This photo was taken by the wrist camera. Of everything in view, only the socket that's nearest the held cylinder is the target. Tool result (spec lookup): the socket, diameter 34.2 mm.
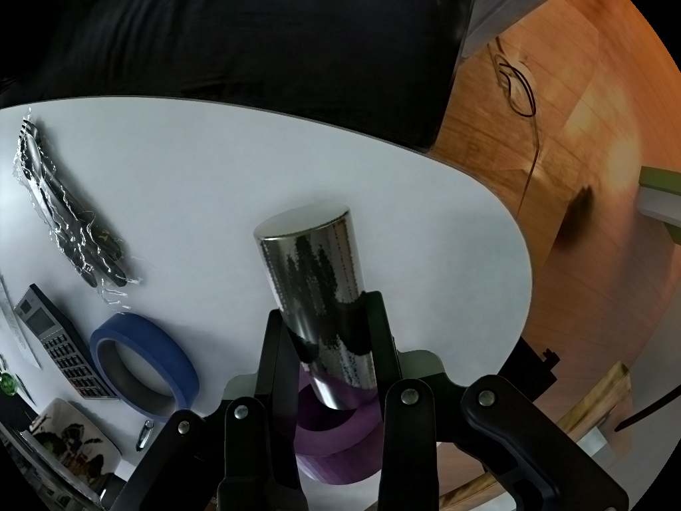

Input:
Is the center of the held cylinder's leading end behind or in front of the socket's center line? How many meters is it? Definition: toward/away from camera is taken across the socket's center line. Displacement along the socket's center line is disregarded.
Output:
0.0027 m behind
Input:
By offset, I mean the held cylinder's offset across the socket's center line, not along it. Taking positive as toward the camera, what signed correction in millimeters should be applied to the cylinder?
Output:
+2.7 mm
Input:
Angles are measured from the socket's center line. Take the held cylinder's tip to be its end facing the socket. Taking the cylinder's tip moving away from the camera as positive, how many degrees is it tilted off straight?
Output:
7°
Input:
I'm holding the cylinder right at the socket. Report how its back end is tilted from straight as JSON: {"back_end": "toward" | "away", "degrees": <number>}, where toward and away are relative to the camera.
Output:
{"back_end": "toward", "degrees": 7}
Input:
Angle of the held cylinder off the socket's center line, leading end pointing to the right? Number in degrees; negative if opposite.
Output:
-3
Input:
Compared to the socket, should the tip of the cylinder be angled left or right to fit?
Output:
Right.
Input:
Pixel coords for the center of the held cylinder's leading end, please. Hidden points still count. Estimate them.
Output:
[347, 382]
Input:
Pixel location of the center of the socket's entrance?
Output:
[324, 402]
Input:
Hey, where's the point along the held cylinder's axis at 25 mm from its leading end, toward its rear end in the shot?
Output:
[336, 347]
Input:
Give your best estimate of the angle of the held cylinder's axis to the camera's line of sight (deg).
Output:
39
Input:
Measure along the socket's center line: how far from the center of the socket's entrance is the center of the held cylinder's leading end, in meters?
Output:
0.0031 m
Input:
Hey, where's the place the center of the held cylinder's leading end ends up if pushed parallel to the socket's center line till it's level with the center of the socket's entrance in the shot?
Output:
[349, 387]
